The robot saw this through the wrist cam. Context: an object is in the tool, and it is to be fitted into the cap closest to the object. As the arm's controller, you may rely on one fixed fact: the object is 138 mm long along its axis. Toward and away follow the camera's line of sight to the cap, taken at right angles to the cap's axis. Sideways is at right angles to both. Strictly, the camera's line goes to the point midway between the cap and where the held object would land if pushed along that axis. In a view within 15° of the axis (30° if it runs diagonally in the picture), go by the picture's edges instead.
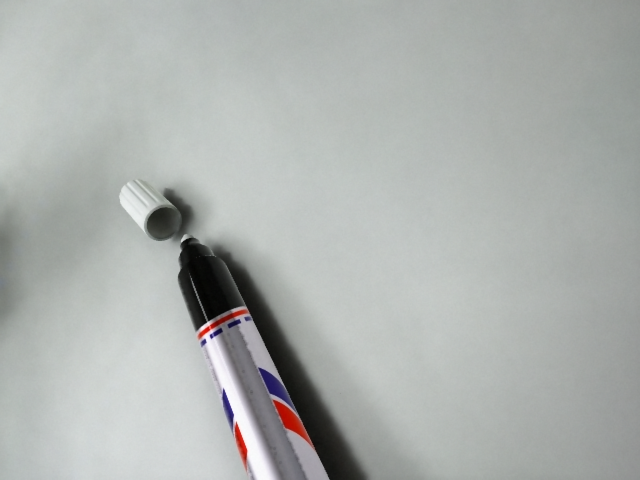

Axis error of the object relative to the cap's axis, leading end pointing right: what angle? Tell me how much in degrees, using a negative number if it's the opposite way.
13
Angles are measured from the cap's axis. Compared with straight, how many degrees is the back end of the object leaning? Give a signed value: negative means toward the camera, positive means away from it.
+2°
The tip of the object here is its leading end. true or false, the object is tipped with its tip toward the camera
true
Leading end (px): (185, 235)
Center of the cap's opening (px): (163, 223)
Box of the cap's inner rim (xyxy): [146, 207, 179, 238]
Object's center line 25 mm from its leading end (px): (206, 283)
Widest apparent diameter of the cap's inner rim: 35 px
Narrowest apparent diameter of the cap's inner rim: 30 px
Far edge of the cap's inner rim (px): (173, 233)
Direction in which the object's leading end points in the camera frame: [-0.40, -0.56, 0.72]
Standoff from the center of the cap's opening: 14.1 mm
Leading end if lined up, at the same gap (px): (179, 239)
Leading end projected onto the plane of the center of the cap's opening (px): (169, 219)
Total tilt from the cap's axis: 13°
